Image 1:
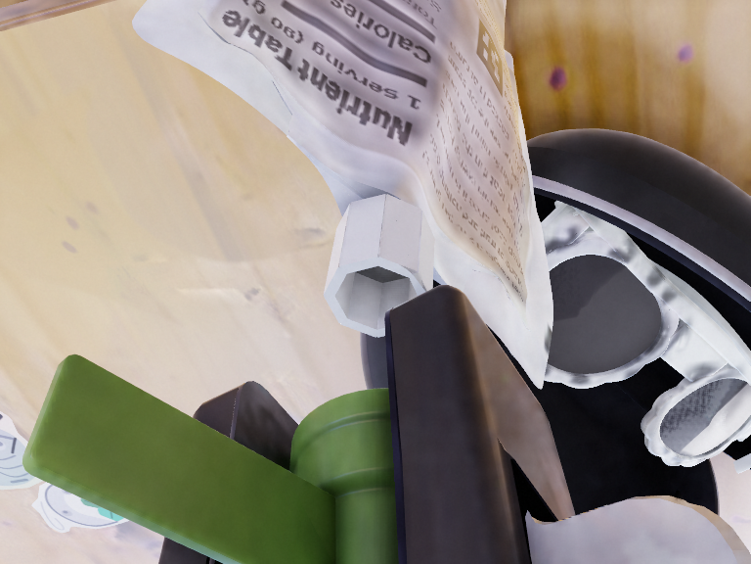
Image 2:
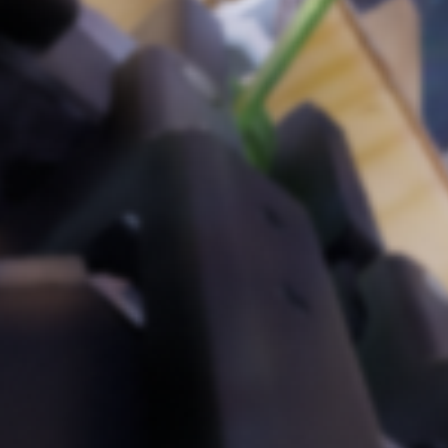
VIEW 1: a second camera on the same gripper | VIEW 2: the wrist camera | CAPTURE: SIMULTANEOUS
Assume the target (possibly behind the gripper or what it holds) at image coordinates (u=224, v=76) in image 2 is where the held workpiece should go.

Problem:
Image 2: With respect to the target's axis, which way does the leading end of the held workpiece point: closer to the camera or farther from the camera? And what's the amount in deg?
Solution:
4° closer

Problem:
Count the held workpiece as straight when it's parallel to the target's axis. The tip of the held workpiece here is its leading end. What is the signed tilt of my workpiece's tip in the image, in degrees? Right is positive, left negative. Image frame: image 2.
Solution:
-2°

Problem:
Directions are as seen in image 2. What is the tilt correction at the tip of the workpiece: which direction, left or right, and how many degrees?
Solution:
Right, 2°

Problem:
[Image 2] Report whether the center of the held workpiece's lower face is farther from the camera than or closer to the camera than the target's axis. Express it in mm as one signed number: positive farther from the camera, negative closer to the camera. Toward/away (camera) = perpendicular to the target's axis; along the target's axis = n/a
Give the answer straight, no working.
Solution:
+3
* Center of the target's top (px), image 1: (377, 299)
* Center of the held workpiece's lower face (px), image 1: (384, 444)
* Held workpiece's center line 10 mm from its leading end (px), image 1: (385, 537)
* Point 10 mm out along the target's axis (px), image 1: (370, 362)
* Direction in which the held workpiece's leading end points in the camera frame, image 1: [0.00, -0.67, 0.74]
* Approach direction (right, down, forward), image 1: [0.08, -0.65, 0.75]
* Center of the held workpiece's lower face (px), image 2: (202, 137)
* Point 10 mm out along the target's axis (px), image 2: (216, 96)
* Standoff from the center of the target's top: 20 mm
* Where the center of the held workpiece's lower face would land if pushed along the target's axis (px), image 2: (218, 92)
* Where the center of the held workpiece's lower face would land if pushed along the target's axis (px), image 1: (396, 308)
